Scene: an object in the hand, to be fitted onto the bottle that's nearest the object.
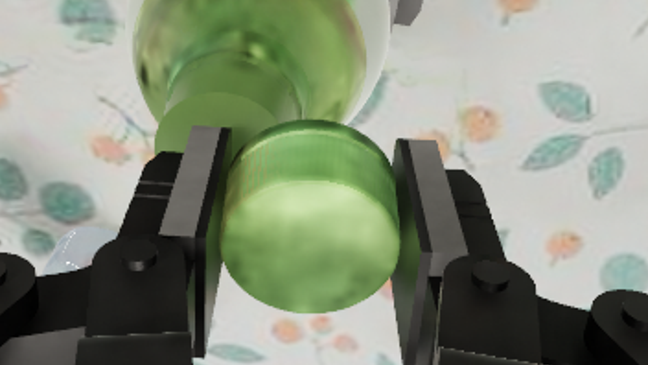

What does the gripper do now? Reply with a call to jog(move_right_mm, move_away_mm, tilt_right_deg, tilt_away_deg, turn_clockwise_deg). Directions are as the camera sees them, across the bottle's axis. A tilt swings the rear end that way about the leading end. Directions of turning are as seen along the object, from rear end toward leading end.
jog(-17.1, -0.6, -4, -3, 0)
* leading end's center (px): (310, 189)
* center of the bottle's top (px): (222, 154)
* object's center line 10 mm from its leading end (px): (310, 225)
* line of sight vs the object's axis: 37.3 degrees
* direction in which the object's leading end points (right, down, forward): [0.03, -0.56, 0.83]
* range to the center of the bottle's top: 16.0 cm
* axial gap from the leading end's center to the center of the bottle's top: 4.6 mm
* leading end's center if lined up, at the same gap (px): (218, 167)
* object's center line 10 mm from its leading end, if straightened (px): (306, 222)
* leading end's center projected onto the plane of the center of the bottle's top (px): (312, 175)
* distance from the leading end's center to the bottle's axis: 17.1 mm
